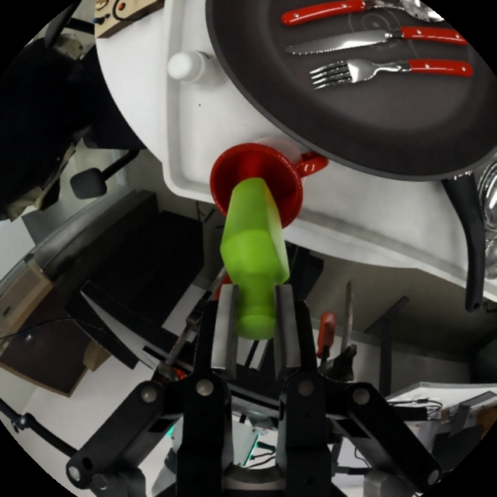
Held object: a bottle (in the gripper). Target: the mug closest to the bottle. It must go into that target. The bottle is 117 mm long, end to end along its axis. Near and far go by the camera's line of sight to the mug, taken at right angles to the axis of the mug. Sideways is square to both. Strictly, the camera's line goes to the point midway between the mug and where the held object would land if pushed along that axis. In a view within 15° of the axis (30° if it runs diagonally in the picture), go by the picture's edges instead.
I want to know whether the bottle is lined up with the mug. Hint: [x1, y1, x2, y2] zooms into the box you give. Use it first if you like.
[60, 100, 330, 370]
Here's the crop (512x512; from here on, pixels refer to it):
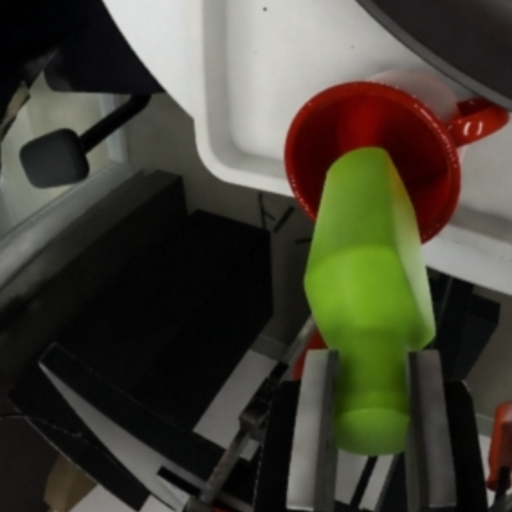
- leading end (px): (372, 192)
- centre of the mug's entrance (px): (365, 176)
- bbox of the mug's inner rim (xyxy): [290, 93, 450, 247]
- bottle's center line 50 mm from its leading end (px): (373, 256)
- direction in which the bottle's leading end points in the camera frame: [0.03, -0.62, 0.78]
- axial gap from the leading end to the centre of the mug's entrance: 15 mm
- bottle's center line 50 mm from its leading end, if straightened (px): (326, 255)
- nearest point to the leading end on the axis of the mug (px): (354, 189)
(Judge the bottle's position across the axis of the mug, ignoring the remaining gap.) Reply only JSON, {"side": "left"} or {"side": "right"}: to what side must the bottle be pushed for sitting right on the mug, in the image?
{"side": "left"}
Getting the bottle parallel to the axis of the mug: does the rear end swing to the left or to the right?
left
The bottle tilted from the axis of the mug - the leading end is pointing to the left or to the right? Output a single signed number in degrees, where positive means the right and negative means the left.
-14.5
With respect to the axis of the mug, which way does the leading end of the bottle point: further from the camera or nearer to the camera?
further
